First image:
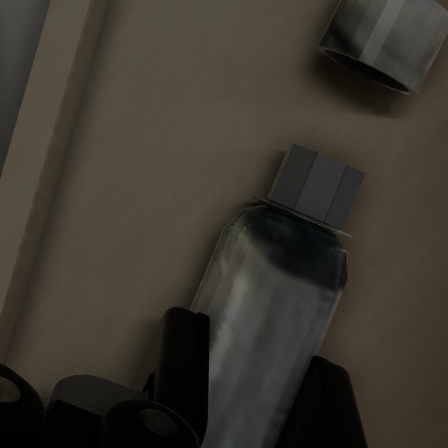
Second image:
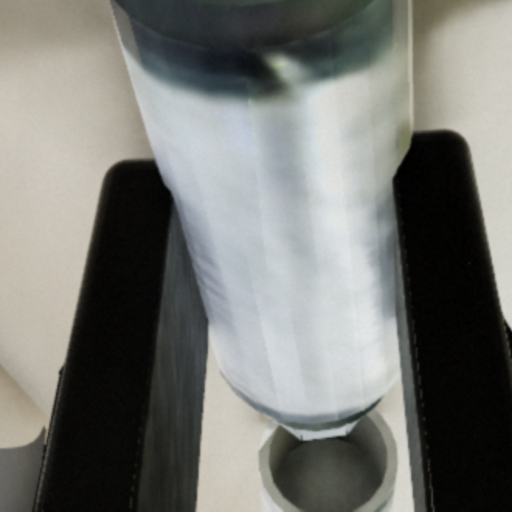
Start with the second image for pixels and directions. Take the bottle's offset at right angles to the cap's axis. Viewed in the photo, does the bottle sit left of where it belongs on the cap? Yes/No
Yes
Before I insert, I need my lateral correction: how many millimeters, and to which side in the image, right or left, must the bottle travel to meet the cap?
1.2 mm, right
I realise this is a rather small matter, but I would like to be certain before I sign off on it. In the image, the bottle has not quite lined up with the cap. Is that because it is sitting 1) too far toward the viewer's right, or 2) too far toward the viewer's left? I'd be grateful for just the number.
2
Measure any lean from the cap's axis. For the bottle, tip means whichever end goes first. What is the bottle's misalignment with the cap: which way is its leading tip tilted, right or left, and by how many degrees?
Right, 4 degrees
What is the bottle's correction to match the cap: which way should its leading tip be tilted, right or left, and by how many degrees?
Left, 4 degrees
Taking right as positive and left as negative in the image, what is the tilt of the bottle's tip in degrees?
4°
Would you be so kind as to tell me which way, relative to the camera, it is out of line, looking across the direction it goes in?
Away from the camera
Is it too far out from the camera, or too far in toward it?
Too far out from the camera, 2.0 mm.
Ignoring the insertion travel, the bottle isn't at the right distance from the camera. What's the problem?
It's too far from the camera.
